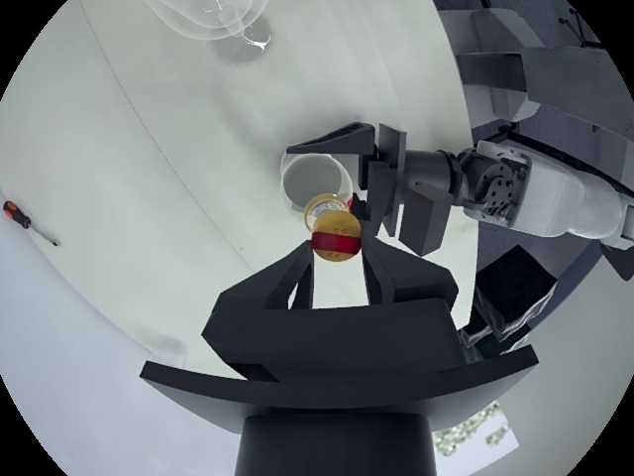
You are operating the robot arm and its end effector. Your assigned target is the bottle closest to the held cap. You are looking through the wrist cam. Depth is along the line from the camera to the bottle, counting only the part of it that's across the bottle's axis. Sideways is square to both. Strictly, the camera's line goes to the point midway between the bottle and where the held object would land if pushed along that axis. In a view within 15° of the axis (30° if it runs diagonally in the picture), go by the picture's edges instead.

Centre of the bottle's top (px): [331, 227]
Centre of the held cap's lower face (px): [336, 231]
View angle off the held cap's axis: 33°
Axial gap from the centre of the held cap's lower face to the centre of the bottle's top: 6 mm
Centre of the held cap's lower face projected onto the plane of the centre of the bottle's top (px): [334, 226]
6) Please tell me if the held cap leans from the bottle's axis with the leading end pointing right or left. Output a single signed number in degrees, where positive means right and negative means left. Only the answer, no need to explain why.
12
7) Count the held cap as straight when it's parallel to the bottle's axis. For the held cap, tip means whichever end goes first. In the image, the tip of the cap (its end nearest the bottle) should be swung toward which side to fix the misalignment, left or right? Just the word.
left
